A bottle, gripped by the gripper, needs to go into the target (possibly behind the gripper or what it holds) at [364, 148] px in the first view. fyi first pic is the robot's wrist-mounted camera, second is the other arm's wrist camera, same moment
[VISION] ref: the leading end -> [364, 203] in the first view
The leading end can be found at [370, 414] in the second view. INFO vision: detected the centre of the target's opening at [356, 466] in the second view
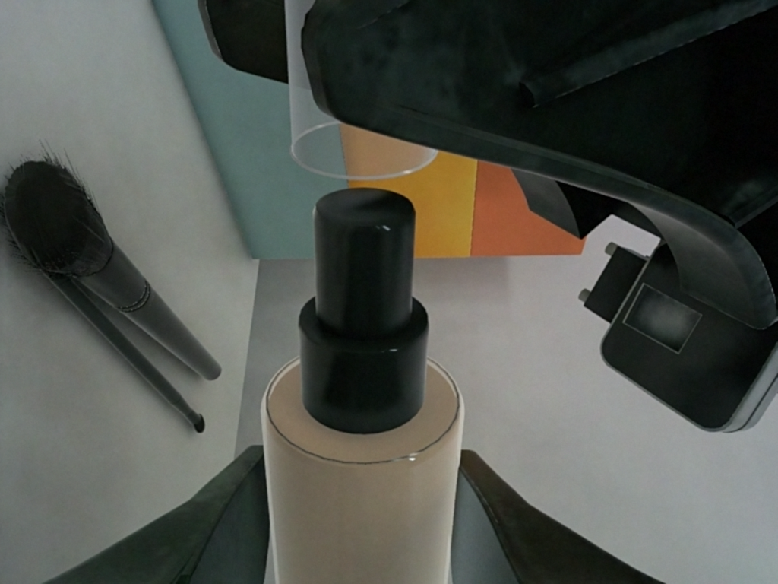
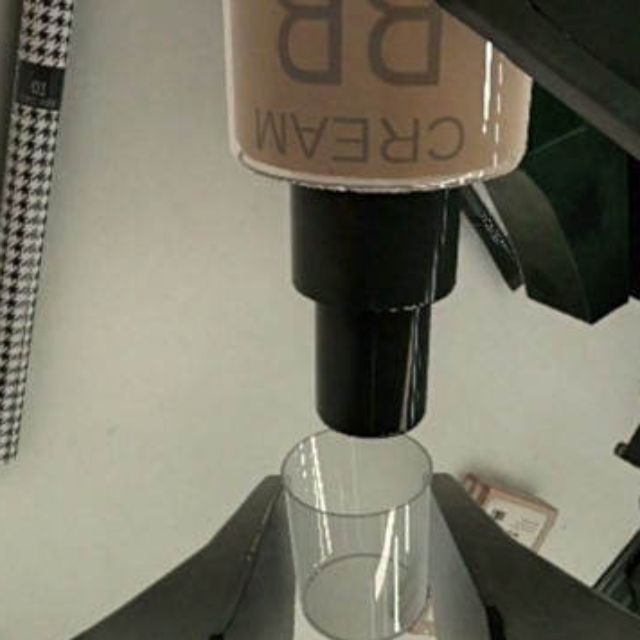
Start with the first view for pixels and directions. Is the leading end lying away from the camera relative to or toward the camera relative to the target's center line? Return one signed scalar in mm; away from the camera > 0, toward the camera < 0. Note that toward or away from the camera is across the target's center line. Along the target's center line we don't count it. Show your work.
The first view: leading end at [364, 203], target at [364, 148]
The second view: leading end at [370, 414], target at [356, 466]
Let g be the gap along the axis, d the offset away from the first view's camera, and s the offset to the right in the first view
s ≈ 0.0 mm
In the first view it looks 8.4 mm out along the axis: 0.92 g - 0.39 d = 8.4
In the second view it looks 2.4 mm across the axis (right is positive): -0.83 d + 0.56 s = 2.4
Solving: g = 7.9 mm, d = -2.9 mm
So: -2.9

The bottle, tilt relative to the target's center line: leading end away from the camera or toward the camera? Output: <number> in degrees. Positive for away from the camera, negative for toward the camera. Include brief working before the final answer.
Leading end at [364, 203]
50 mm back along its center line: [362, 445]
If it were straight, that would be at [367, 430]
The difference has a component of 15.2 px toward the camera
At about 3.81 px/mm, that's 15.2 / 3.81 = 4.0 mm
Its rear end leans asin(4.0 / 50) = 5° that way, so its leading end points away from the camera
So: 5
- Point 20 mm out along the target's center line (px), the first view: [365, 259]
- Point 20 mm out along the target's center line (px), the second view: [350, 347]
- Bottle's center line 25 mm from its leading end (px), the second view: [374, 251]
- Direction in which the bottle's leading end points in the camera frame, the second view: [0.00, 0.92, 0.39]
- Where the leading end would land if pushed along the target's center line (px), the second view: [372, 459]
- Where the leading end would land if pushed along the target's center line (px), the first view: [364, 155]
